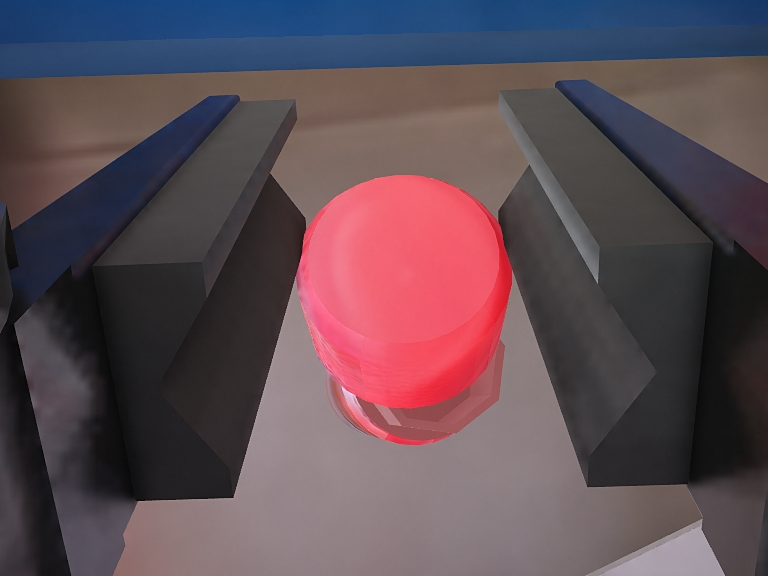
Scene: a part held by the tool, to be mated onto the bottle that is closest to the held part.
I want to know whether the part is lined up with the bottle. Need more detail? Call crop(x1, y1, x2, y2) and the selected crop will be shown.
crop(160, 176, 560, 576)
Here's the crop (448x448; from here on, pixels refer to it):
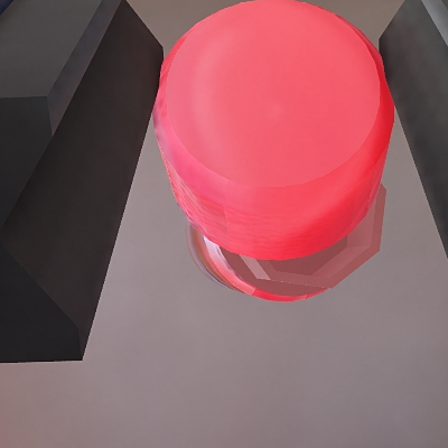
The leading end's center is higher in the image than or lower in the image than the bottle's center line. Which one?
higher
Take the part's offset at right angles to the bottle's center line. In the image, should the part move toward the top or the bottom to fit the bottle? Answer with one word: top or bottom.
bottom
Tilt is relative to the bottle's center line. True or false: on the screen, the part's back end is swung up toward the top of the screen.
True
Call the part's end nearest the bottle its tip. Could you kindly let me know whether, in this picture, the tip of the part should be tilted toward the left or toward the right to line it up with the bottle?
The tip should be tilted toward the left.
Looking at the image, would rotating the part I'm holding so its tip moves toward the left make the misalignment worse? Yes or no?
No
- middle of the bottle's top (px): (311, 209)
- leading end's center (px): (274, 157)
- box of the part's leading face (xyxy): [167, 64, 383, 261]
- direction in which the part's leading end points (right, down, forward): [0.04, 0.45, 0.89]
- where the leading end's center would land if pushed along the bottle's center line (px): (261, 168)
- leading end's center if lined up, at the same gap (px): (329, 203)
